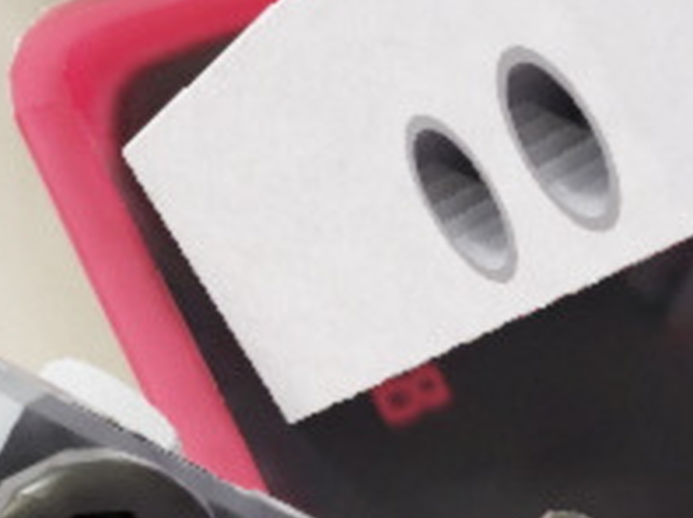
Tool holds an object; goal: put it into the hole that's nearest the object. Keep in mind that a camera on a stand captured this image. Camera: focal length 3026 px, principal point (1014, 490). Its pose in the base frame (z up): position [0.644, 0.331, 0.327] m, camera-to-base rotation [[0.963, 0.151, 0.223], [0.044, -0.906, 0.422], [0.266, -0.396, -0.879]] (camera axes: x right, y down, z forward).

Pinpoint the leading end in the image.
(126, 398)
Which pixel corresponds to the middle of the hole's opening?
(557, 140)
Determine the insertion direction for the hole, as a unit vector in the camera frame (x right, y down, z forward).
[0.73, -0.51, 0.45]
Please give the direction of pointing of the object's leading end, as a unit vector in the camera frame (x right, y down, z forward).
[0.44, -0.76, 0.48]
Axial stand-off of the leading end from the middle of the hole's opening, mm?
33 mm
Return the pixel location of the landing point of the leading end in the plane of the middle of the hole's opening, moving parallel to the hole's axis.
(562, 149)
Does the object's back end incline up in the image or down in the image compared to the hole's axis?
down
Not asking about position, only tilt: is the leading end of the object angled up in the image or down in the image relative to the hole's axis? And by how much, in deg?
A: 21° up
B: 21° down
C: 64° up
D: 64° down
A
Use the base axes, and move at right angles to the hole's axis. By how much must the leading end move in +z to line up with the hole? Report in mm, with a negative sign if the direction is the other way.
0
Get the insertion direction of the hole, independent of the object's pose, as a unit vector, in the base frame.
[0.73, 0.68, 0.00]
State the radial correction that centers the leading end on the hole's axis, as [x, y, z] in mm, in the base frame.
[-0.4, 0.4, 0.4]
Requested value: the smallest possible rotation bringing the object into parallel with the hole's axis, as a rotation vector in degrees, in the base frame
[0, 0, -22]
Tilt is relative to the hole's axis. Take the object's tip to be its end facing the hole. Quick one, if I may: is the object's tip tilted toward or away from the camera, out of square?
Away
